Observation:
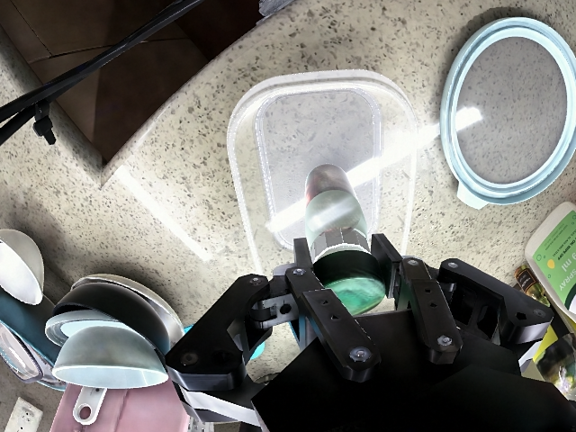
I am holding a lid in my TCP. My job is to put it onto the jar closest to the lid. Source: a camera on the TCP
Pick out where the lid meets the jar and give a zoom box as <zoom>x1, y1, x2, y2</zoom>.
<zoom>290, 220, 400, 330</zoom>
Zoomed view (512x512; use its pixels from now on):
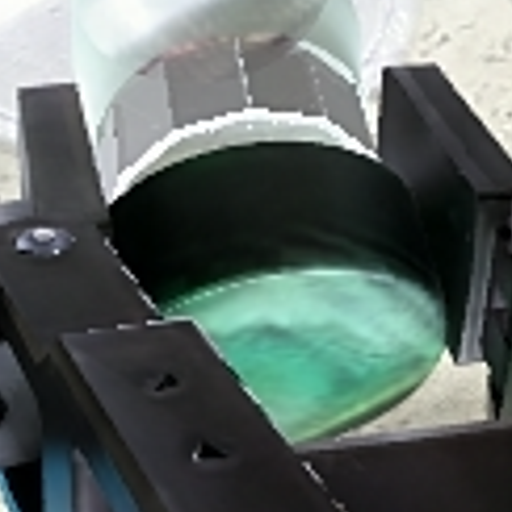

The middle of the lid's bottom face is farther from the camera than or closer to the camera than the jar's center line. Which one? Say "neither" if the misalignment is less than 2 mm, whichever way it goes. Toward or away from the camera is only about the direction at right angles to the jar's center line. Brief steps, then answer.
Leading end at [249, 252], jar at [248, 220]
Gap along the axis ≈ 8.5 mm
Pushed straight on, it lands at [240, 204]
Its miss has a component of 17.1 px closer to the camera
Scale that way ≈ 5.74 px/mm
Offset = 17.1 / 5.74 = 3.0 mm
Answer: closer

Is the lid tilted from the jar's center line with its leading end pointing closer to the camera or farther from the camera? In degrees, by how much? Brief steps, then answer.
Leading end at [249, 252]
10 mm back along its center line: [263, 321]
If it were straight, that would be at [260, 313]
The difference has a component of 8.7 px farther from the camera
At about 5.73 px/mm, that's 8.7 / 5.73 = 1.5 mm
Its back end leans asin(1.5 / 10) = 9° that way, so its leading end points closer to the camera
Answer: closer, 9°

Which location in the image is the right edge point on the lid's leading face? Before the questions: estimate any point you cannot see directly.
[421, 215]

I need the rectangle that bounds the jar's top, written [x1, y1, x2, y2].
[105, 109, 388, 316]

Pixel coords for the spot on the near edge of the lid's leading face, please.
[229, 141]
